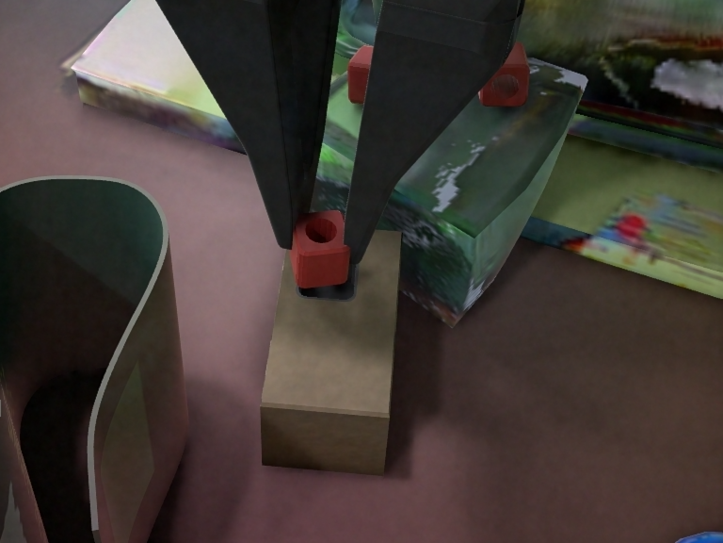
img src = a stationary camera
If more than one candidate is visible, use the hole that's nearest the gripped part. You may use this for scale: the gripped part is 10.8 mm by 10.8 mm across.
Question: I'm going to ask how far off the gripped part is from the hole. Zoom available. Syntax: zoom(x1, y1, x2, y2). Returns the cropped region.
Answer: zoom(260, 200, 400, 340)
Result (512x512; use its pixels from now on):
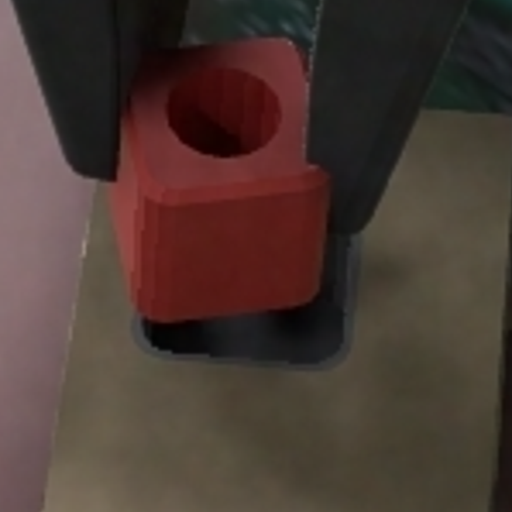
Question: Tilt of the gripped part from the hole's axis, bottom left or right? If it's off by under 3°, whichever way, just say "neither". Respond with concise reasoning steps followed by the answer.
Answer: Bottom at (213, 245)
10 mm back along its center line: (222, 135)
If it were straight, that would be at (216, 122)
The difference has a component of 5.9 px right
At about 18.25 px/mm, that's 5.9 / 18.25 = 0.3 mm
Its upper end leans asin(0.3 / 10) = 2° that way, so its bottom points left
Answer: neither
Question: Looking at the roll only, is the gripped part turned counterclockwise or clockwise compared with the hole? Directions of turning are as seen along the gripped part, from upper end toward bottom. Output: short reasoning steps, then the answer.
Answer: Across its bottom, its midline runs from (119, 256) to (306, 234)
Matched to the hole, that would run from (118, 235) to (308, 256)
So it's rolled about 17° counterclockwise
Answer: Counterclockwise
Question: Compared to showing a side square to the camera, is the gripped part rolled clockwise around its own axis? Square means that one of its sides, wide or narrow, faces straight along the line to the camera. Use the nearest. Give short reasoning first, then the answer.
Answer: Across its bottom, its midline runs from (119, 256) to (306, 234)
Square to the camera, that would run from (118, 238) to (308, 253)
So it's rolled about 14° counterclockwise
Answer: No
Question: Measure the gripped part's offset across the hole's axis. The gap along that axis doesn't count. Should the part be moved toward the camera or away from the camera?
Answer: away from the camera
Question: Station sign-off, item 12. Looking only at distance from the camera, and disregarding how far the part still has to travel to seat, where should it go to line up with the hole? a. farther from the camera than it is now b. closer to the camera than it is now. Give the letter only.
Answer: a
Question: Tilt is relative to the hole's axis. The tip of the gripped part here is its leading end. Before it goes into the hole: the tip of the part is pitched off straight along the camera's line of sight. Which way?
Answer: Away from the lens
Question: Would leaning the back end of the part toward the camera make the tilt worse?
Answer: Yes
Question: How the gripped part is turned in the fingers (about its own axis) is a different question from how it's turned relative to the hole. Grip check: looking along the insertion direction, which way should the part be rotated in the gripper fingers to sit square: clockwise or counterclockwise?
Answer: Clockwise
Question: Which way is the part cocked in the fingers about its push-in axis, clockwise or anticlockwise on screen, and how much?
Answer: anticlockwise, 25°
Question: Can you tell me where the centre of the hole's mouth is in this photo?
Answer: (248, 283)
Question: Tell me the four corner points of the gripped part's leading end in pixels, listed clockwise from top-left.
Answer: (103, 182), (288, 160), (325, 310), (135, 333)
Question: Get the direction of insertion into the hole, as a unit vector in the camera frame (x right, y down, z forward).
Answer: [-0.04, 0.67, 0.74]
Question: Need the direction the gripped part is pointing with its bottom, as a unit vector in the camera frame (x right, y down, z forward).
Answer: [-0.08, 0.60, 0.79]
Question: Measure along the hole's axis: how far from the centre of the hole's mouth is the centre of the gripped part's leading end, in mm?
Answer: 4.8 mm
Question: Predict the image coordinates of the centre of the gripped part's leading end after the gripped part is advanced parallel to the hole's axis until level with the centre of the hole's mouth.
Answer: (211, 302)
